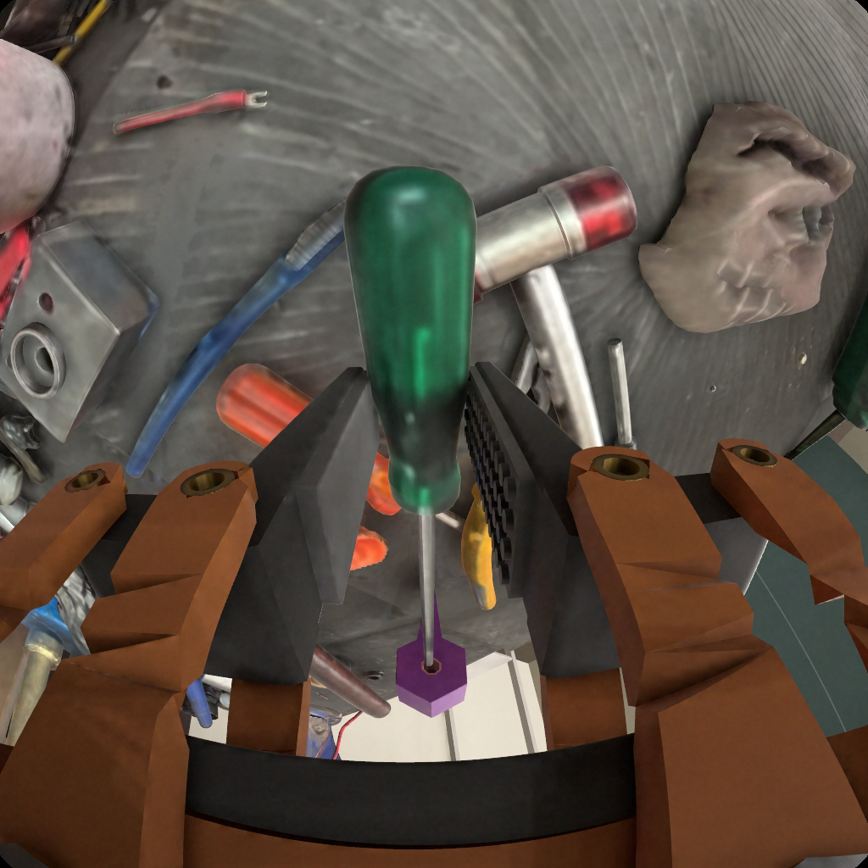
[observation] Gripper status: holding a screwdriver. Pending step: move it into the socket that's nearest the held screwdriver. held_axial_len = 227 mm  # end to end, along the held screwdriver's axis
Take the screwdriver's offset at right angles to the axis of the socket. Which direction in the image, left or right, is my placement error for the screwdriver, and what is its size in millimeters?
Left, 1 mm
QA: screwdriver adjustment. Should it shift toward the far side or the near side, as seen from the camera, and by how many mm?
Far side, 2 mm
